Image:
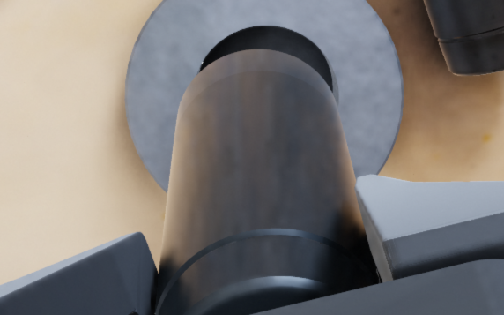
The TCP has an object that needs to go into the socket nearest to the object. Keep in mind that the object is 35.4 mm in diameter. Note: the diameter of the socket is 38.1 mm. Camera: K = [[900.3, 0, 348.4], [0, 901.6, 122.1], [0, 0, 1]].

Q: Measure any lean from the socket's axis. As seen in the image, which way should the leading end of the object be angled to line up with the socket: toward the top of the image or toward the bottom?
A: bottom

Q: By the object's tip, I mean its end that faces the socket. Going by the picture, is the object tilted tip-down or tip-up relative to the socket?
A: tip-up

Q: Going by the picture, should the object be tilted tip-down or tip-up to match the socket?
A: tip-down

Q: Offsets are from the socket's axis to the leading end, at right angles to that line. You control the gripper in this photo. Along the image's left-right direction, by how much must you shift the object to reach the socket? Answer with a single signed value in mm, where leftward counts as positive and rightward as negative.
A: -2.3 mm

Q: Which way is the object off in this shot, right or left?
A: It's off to the left.
